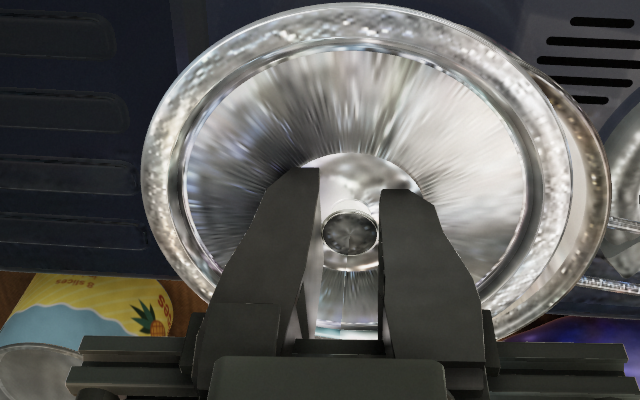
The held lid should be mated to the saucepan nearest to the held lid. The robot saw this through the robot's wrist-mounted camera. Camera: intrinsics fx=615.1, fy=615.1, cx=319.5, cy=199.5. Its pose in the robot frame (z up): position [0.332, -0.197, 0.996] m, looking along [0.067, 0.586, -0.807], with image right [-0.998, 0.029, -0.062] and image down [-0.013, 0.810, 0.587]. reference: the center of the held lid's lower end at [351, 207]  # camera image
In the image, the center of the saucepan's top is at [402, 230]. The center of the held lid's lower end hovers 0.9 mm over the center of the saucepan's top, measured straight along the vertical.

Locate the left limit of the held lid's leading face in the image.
[178, 209]
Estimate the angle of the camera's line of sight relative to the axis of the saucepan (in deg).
39 degrees
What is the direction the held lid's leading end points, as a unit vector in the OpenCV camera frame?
[0.07, -0.59, 0.80]
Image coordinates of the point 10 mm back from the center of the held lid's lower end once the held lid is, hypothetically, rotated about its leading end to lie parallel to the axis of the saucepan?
[350, 233]
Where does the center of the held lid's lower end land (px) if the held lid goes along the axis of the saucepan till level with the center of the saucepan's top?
[351, 204]
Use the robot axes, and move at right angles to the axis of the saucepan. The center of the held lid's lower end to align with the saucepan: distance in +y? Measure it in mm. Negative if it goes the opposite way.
7.6
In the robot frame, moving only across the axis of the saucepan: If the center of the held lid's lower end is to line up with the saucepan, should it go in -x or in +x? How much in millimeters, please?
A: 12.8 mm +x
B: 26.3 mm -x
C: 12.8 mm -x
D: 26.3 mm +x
C
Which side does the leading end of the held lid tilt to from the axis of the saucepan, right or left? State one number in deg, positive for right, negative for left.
1
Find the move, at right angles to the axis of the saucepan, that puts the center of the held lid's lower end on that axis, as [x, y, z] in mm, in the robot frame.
[-12.8, 7.6, 0.0]
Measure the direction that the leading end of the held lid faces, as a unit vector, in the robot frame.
[-0.01, 0.00, -1.00]
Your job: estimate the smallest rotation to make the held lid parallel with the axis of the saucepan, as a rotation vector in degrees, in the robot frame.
[0, -1, 0]
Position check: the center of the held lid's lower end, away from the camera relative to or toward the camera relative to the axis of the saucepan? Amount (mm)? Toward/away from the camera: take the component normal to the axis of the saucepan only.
toward, 8.2 mm
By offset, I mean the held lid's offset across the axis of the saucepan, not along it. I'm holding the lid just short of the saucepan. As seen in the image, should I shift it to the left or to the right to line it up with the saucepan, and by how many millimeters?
To the right, 12.4 mm
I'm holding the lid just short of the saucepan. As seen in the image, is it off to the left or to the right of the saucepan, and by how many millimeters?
To the left, 12.4 mm
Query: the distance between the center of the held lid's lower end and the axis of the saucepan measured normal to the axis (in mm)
14.9 mm
